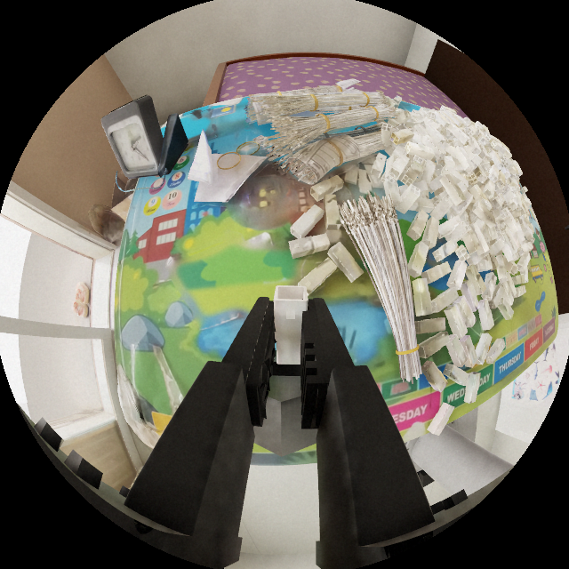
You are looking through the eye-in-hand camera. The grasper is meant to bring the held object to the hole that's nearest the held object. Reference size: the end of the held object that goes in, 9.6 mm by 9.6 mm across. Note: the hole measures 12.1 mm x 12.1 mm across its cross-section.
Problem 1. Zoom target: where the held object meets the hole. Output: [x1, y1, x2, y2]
[210, 260, 350, 400]
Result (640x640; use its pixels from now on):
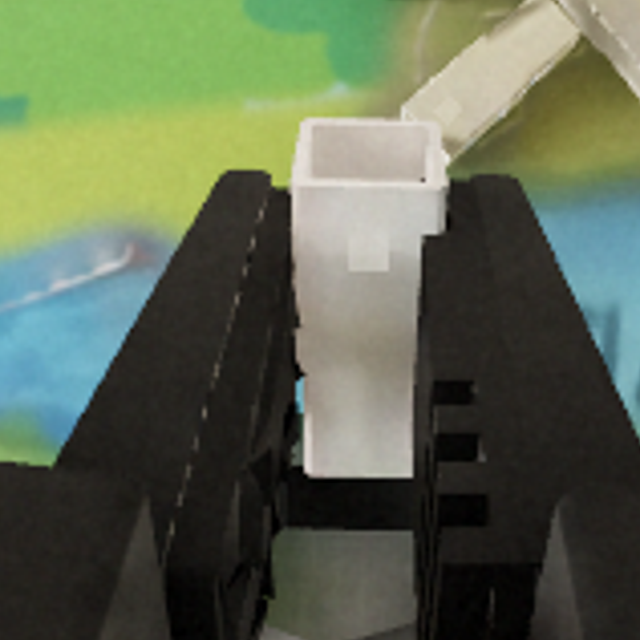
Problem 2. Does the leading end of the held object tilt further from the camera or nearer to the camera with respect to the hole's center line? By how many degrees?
further, 22°
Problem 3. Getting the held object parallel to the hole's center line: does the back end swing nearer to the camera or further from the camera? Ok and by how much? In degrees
further, 22°
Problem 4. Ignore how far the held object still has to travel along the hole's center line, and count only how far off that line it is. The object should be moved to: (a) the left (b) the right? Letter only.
a
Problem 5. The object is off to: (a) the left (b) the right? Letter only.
b
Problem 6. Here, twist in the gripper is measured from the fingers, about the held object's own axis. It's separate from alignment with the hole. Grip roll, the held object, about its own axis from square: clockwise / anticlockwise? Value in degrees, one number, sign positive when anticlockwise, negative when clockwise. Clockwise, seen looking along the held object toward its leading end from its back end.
1
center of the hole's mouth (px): [343, 495]
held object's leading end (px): [363, 437]
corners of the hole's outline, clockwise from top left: [279, 463], [415, 466], [418, 531], [261, 526]
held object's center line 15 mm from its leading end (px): [366, 288]
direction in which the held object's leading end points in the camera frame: [0.00, 0.91, 0.42]
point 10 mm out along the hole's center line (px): [344, 384]
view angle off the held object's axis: 45°
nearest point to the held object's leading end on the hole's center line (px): [343, 436]
